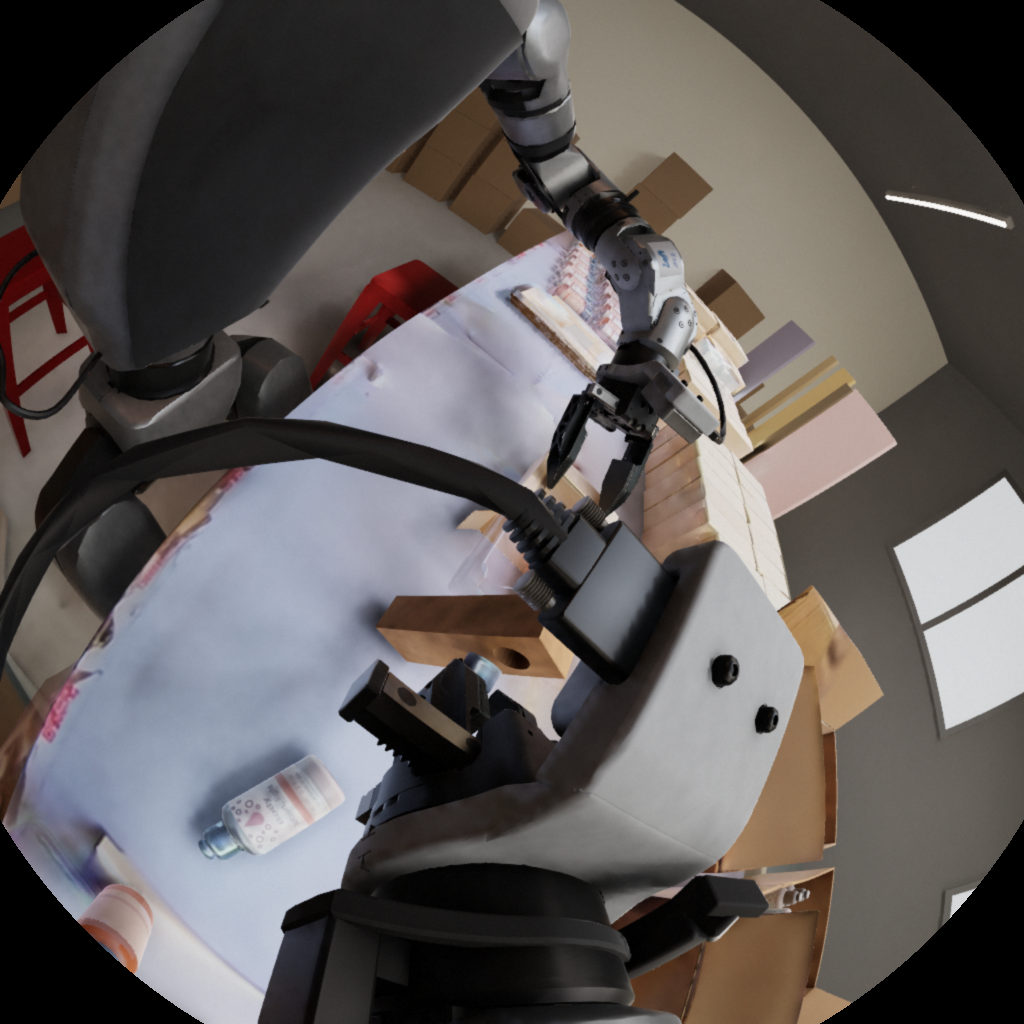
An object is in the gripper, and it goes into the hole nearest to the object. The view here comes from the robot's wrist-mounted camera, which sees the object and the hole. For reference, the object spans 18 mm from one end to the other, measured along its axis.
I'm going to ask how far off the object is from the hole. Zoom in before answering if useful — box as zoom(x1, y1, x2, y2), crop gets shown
zoom(420, 610, 550, 740)
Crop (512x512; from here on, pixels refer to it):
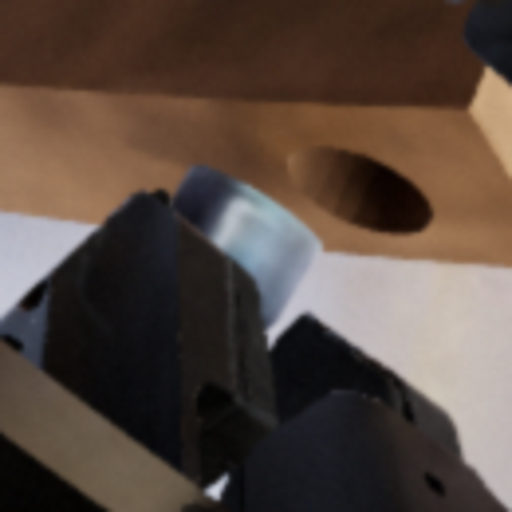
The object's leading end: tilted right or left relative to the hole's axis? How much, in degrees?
Right, 6°
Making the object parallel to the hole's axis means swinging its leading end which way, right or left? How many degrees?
Left, 6°
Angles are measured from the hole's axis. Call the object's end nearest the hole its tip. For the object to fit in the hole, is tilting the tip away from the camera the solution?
Yes
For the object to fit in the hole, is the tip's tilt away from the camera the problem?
No
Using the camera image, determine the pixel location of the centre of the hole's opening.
[359, 191]
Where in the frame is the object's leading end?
[256, 207]
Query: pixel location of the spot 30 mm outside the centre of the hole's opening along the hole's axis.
[259, 415]
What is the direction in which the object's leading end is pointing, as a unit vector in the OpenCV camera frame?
[0.49, -0.70, 0.52]
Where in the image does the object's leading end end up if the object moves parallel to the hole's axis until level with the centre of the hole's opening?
[279, 159]
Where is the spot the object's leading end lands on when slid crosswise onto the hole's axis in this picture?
[337, 241]
